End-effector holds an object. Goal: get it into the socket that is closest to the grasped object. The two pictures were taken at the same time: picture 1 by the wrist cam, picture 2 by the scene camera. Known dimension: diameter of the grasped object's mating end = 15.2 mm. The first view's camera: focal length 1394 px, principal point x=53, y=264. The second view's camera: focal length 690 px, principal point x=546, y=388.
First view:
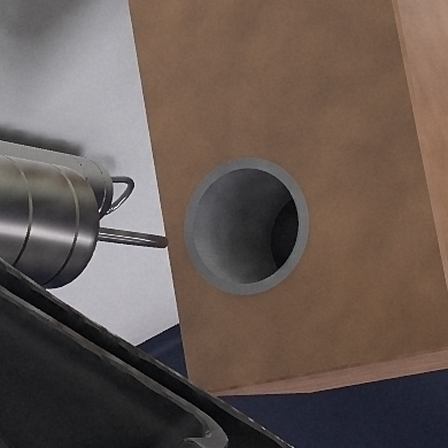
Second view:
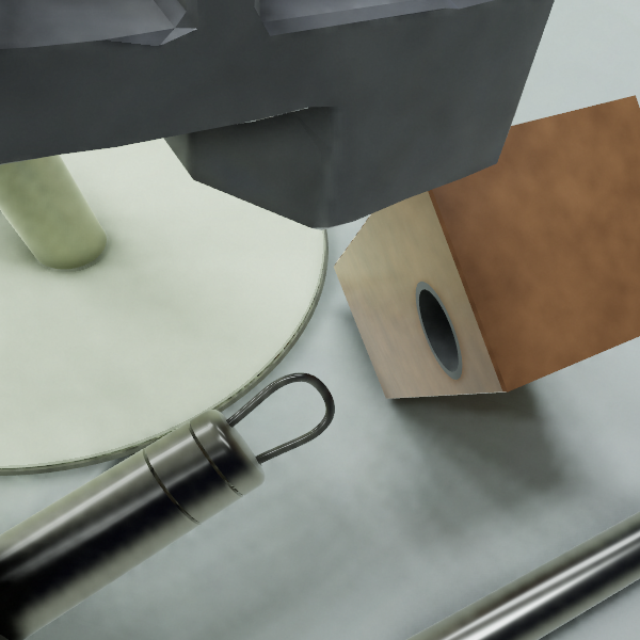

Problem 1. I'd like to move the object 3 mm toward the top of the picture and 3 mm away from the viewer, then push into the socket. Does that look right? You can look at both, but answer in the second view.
No. Tilt the object's back end 12 degrees toward the top of the picture and 4 degrees toward the viewer, pivoting on its leading end. Then make that move, and guide it straight in.
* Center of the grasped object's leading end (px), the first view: x=150, y=241
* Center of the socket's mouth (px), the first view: x=244, y=225
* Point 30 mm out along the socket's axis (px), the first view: x=140, y=205
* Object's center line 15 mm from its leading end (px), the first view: x=69, y=229
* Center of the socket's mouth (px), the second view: x=438, y=331
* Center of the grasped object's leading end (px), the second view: x=328, y=389
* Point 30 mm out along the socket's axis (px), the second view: x=283, y=387
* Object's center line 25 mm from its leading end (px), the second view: x=195, y=472
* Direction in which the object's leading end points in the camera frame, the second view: [0.78, -0.55, 0.29]
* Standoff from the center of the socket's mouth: 23 mm
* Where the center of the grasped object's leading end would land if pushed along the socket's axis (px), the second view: x=448, y=344
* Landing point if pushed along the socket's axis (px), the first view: x=230, y=253
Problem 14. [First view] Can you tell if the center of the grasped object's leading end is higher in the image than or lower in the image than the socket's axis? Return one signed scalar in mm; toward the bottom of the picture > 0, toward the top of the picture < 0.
4
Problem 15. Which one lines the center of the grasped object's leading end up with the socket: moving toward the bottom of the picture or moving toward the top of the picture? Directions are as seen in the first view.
Up
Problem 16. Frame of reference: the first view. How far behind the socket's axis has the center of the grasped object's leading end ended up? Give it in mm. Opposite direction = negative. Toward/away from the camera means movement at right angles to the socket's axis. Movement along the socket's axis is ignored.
1
